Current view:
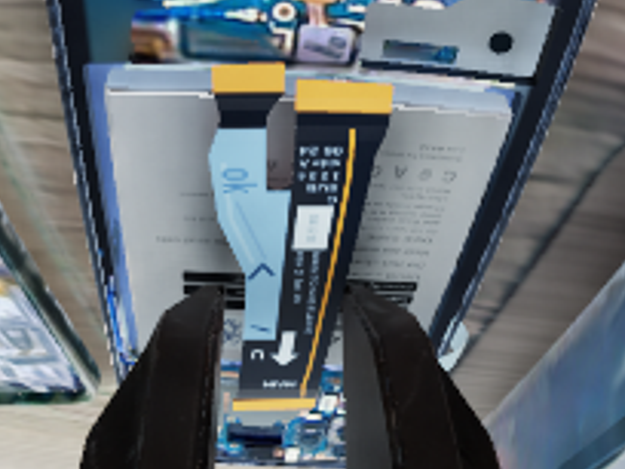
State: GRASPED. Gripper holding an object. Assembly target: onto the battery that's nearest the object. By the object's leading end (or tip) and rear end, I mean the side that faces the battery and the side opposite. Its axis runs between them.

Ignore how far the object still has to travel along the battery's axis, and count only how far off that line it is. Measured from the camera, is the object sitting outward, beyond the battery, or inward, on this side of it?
Outward

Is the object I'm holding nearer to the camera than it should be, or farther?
It's farther than it should be.
